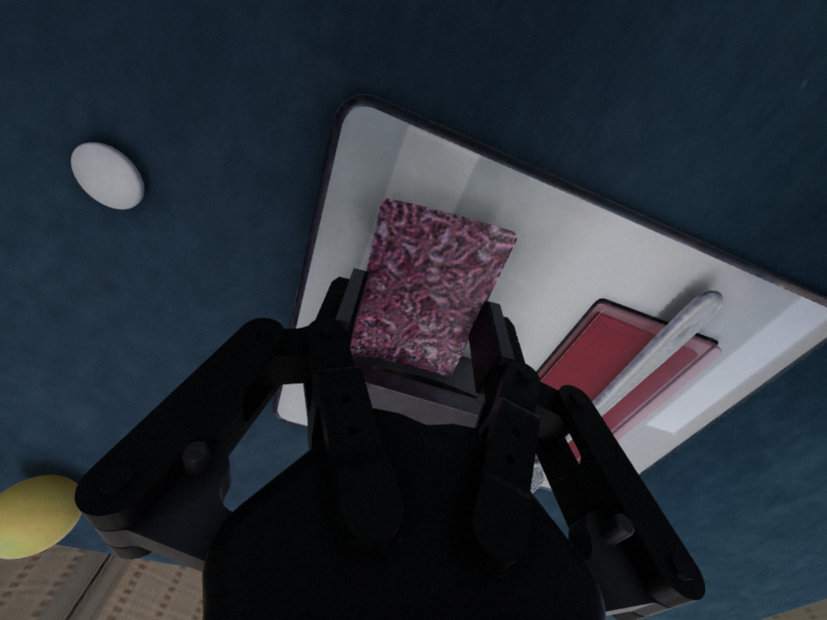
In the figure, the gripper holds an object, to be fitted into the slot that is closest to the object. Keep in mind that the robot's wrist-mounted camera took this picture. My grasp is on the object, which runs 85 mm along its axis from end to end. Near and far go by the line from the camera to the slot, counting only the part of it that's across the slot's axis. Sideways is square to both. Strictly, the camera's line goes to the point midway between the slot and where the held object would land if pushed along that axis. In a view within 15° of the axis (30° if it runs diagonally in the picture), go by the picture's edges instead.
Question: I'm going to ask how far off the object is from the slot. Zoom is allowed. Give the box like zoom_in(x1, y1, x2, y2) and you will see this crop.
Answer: zoom_in(250, 170, 550, 470)
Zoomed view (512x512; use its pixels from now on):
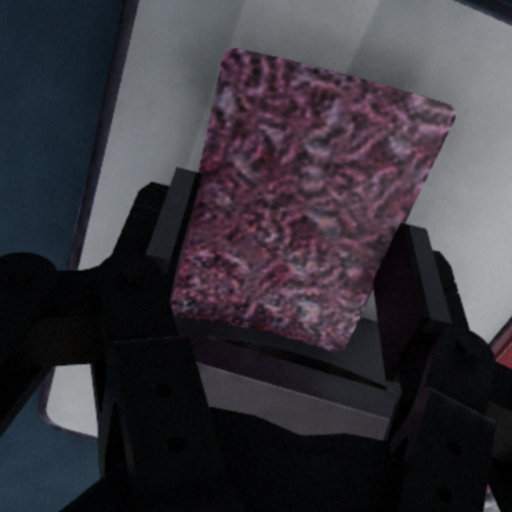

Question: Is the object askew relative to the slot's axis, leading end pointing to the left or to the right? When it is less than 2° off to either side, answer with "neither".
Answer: Right

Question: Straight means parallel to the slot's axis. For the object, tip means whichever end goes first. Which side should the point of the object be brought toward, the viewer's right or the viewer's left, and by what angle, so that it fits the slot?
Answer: The viewer's left, 4.9°

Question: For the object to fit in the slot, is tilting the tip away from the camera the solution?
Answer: No

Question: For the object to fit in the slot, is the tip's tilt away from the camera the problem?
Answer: Yes
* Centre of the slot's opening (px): (304, 360)
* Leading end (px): (256, 332)
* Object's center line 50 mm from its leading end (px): (302, 201)
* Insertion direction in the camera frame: [-0.36, 0.77, 0.54]
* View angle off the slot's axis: 48.3°
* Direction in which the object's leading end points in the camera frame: [-0.26, 0.77, 0.58]
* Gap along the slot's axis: 3.3 mm
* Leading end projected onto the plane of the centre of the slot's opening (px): (253, 339)
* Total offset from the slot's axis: 17.3 mm
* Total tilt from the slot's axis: 6.4°
